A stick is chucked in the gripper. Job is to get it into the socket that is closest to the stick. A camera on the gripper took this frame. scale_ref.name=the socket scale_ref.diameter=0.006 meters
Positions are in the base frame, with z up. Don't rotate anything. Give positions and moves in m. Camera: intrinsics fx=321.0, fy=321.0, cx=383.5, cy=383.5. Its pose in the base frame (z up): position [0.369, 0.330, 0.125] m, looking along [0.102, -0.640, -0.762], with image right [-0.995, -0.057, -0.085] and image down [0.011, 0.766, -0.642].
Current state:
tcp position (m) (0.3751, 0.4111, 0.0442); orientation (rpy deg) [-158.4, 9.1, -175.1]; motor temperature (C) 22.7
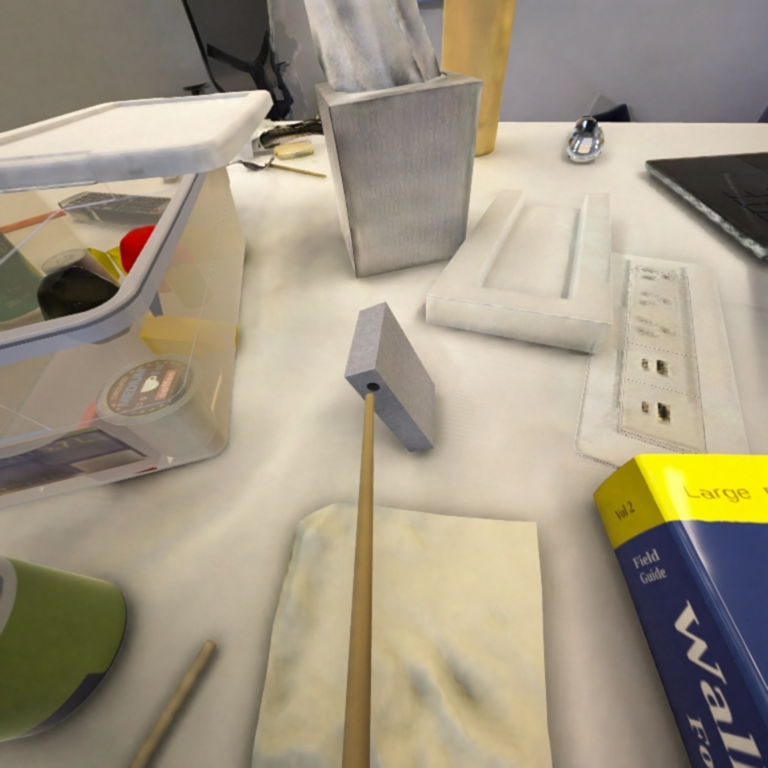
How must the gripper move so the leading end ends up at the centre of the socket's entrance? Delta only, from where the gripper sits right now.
(-0.0005, -0.0077, -0.0033)
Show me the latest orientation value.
[-158.4, 9.1, -175.1]
